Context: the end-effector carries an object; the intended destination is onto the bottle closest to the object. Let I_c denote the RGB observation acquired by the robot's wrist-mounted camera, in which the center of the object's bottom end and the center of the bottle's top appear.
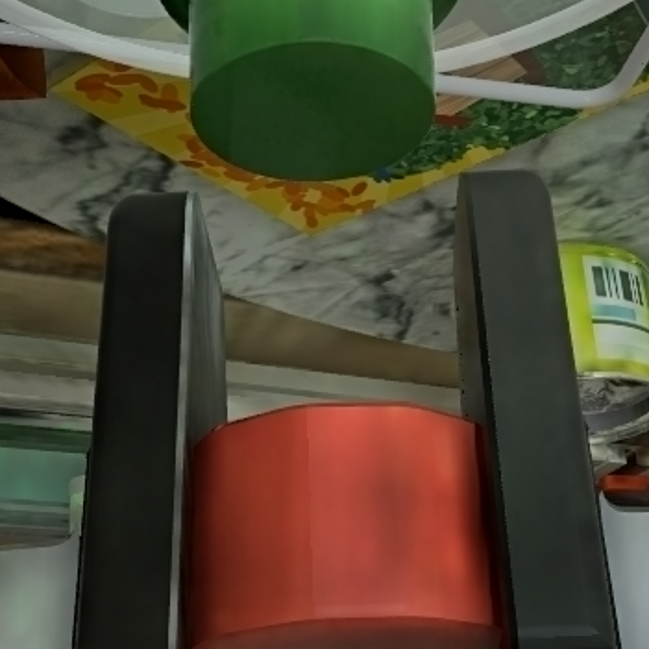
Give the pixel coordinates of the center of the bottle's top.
(314, 118)
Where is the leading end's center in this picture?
(342, 456)
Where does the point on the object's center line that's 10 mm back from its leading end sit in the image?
(347, 590)
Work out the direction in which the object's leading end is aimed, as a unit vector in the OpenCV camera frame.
[-0.04, -0.86, 0.51]
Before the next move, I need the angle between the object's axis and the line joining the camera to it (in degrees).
71.1
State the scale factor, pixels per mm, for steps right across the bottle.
12.1
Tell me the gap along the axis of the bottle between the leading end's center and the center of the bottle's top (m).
0.0264
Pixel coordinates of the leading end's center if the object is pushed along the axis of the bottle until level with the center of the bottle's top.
(331, 165)
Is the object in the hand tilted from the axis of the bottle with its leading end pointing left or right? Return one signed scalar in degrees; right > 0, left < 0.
+0.3
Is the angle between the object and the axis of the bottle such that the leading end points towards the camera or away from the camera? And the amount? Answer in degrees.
0.1° away
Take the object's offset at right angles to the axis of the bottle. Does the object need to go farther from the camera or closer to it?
Closer to the camera, by 7.3 mm.
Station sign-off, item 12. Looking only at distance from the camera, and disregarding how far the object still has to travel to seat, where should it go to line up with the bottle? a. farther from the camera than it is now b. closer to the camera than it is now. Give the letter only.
b
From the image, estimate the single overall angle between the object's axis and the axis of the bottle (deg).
0.3
